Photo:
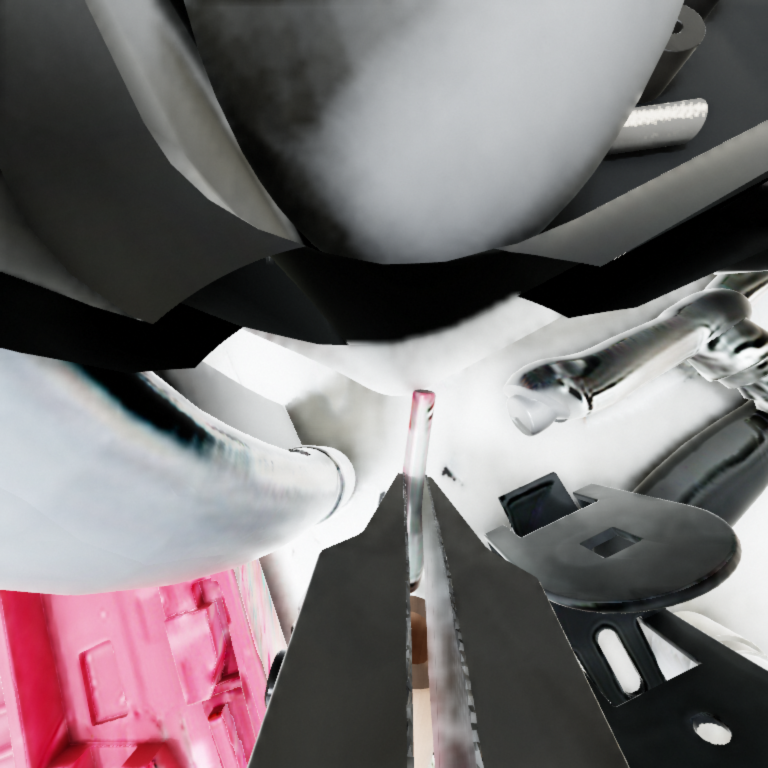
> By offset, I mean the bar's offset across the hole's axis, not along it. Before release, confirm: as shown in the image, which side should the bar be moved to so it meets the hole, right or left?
Right
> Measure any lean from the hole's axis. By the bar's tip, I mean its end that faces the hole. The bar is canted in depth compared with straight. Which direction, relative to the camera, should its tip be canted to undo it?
Away from the camera
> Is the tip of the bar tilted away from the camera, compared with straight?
No
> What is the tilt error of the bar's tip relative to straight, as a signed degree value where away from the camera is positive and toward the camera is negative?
-10°
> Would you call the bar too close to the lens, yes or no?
No
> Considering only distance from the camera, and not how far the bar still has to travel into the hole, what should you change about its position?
Move it closer to the camera
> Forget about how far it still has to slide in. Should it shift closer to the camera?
Yes
